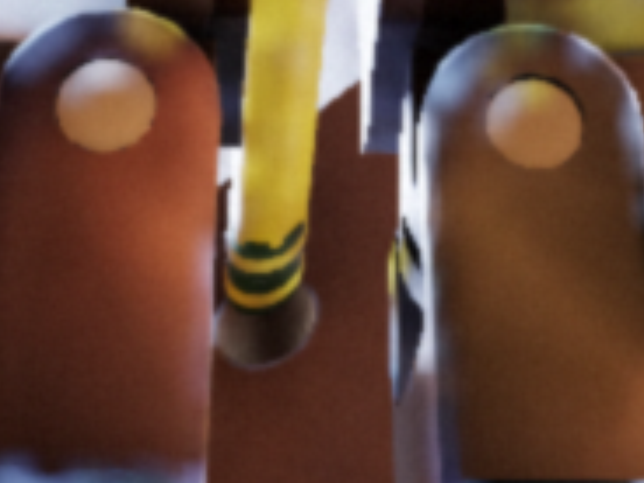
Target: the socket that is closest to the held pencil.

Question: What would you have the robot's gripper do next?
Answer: Swing the held pencil's tail end 3° further from the camera, pivoting on its leading end. Move the held pencil 1.9 mm nearer to the camera. Then push it straight in.
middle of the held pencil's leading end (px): (265, 290)
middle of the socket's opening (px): (265, 320)
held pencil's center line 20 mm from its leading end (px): (273, 180)
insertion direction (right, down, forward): [-0.06, 0.69, 0.72]
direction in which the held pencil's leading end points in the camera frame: [-0.06, 0.66, 0.75]
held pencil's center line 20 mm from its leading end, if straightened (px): (272, 172)
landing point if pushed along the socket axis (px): (264, 304)
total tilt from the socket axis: 3°
